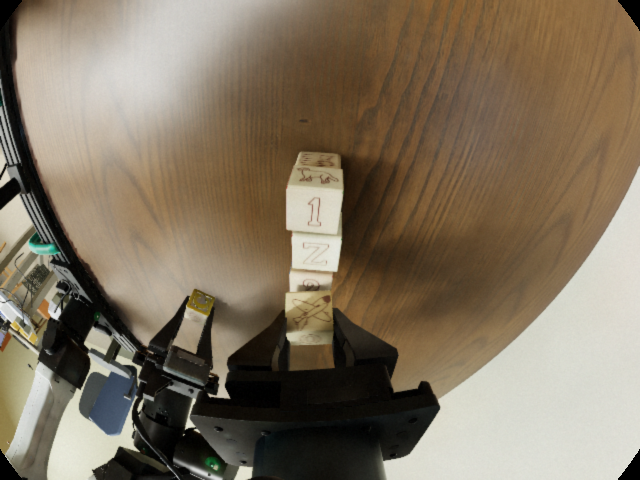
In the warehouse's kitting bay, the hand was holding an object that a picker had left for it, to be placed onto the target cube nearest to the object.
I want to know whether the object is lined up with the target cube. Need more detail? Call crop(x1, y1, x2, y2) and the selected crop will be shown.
crop(270, 250, 380, 360)
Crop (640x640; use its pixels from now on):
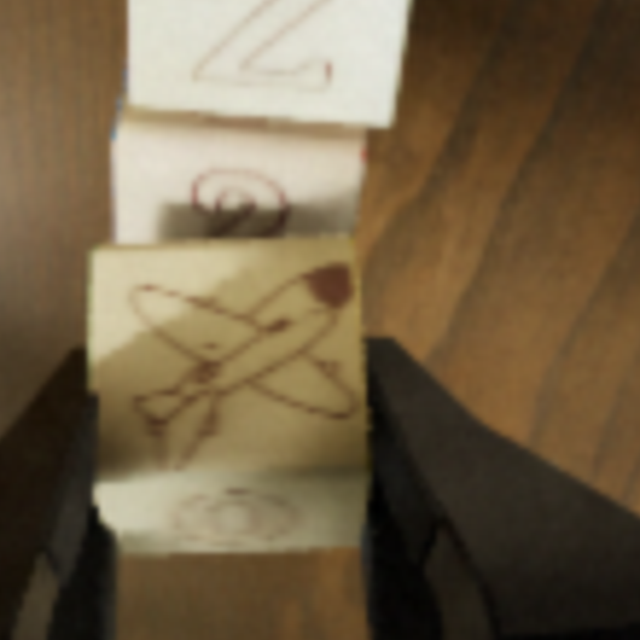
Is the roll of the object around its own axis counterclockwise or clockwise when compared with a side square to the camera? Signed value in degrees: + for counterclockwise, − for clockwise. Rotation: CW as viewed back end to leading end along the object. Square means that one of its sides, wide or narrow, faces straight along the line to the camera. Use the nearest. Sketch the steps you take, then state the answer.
Across its leading end, its midline runs from [105, 294] to [350, 285]
Square to the camera, that would run from [105, 292] to [350, 287]
So it's rolled about 2° counterclockwise
=> 2
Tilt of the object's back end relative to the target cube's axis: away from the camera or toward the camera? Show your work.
If it were straight, the object would be seen about 54° from end-on
It's seen about 63° from end-on
Its back end leans 63 - 54 = 9° away from the camera, so its leading end points toward the camera
=> Away
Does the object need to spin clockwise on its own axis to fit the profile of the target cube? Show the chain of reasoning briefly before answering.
Across its leading end, its midline runs from [105, 294] to [350, 285]
Matched to the target cube, that would run from [105, 290] to [350, 289]
So it's rolled about 4° counterclockwise
=> Yes
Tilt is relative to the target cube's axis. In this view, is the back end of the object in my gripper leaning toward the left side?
No
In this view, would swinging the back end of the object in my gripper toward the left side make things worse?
No
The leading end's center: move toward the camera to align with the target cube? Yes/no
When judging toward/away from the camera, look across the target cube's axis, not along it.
Yes
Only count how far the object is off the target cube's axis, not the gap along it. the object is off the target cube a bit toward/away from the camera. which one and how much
away, 6.2 mm
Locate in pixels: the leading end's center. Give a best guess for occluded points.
[227, 290]
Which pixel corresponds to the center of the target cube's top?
[234, 227]
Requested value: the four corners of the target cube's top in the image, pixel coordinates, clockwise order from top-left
[110, 137], [369, 160], [345, 307], [114, 285]
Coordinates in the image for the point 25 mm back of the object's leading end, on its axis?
[233, 480]
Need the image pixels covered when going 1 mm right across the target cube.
8.1
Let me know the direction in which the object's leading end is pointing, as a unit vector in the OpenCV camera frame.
[-0.04, -0.77, 0.64]
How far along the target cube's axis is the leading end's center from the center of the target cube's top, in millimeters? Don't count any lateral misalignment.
5.2 mm
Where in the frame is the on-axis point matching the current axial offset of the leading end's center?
[230, 260]
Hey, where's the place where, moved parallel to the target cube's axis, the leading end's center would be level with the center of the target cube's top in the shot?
[231, 258]
